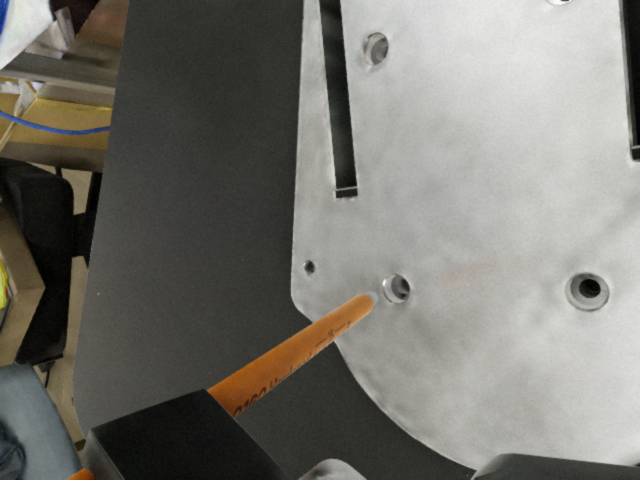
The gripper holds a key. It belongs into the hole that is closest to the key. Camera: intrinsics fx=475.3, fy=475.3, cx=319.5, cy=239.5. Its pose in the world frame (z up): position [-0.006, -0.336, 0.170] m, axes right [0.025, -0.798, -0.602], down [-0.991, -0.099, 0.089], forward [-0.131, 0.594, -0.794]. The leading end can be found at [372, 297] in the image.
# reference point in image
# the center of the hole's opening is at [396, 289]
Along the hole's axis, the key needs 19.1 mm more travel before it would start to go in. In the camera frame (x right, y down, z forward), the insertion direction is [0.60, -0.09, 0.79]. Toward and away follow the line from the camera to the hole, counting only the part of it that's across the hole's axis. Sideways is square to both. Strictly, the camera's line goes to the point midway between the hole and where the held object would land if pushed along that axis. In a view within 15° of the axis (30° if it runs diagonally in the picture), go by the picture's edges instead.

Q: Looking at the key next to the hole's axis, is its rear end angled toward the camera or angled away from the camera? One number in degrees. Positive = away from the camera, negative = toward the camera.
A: -11.1
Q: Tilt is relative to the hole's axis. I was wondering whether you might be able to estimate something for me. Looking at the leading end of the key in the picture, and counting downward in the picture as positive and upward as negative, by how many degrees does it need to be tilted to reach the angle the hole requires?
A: +5.8°
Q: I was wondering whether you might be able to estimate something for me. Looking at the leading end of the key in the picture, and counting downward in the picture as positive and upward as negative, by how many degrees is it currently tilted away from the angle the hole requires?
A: -5.8°
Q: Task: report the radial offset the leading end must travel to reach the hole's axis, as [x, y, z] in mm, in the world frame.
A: [-0.2, 0.0, 0.0]
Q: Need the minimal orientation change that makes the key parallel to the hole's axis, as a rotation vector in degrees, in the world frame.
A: [-13, 0, 0]
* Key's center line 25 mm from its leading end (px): [349, 313]
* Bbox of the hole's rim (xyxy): [383, 275, 409, 303]
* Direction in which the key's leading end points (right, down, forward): [0.41, -0.11, 0.90]
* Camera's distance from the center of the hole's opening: 20.3 cm
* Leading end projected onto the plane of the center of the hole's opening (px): [396, 288]
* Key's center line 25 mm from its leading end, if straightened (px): [335, 310]
